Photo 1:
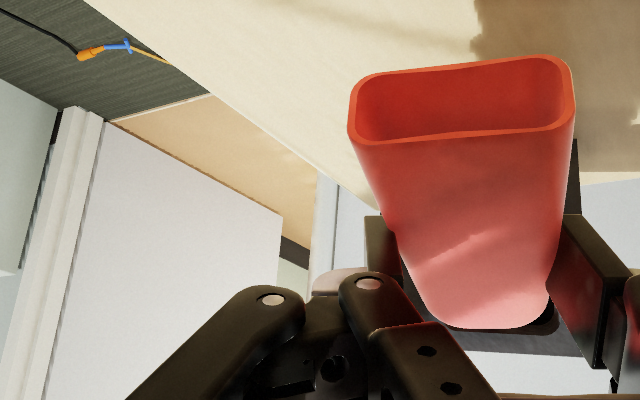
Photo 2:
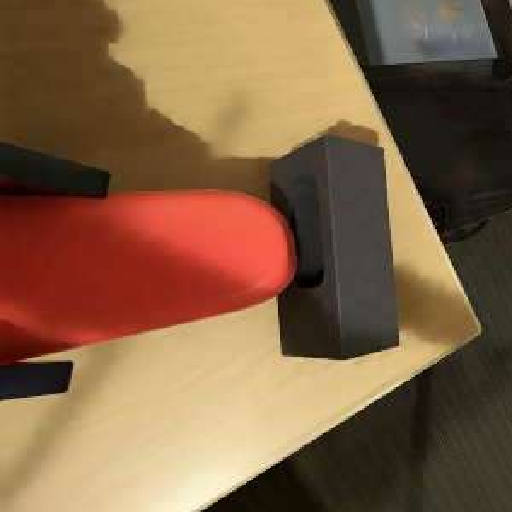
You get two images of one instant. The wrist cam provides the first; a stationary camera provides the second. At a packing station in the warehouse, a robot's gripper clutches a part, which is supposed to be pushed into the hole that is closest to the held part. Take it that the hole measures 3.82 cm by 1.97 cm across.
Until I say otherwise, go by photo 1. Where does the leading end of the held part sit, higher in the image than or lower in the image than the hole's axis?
lower
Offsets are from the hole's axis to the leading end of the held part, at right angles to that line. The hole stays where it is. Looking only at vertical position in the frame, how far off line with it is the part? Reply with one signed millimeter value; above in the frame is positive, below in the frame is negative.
-0.8 mm
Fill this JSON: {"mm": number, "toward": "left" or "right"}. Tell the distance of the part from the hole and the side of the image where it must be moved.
{"mm": 4.2, "toward": "right"}
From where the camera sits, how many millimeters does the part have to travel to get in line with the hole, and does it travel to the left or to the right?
4.2 mm, to the right
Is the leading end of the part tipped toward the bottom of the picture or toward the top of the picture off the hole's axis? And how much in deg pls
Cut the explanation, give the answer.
33° down
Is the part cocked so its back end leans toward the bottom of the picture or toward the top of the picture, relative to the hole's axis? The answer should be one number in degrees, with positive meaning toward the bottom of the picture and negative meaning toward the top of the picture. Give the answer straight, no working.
-33
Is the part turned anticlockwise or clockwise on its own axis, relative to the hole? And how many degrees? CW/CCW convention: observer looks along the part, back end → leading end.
3° anticlockwise
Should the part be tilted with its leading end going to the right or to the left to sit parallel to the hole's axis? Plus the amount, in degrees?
6° left
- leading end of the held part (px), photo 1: (487, 308)
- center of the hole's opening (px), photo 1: (499, 303)
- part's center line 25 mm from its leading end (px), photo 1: (482, 275)
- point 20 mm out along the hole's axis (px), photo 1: (504, 316)
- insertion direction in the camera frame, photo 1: [0.21, -0.03, 0.98]
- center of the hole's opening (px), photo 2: (305, 231)
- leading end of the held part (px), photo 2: (291, 243)
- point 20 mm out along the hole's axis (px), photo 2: (229, 228)
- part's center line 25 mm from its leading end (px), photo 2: (189, 256)
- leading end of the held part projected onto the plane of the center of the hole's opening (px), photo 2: (307, 243)
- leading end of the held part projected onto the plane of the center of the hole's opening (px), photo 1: (486, 305)
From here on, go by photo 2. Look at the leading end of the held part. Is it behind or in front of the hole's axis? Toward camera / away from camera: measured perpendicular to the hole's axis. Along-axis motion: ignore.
in front
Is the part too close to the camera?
Yes.
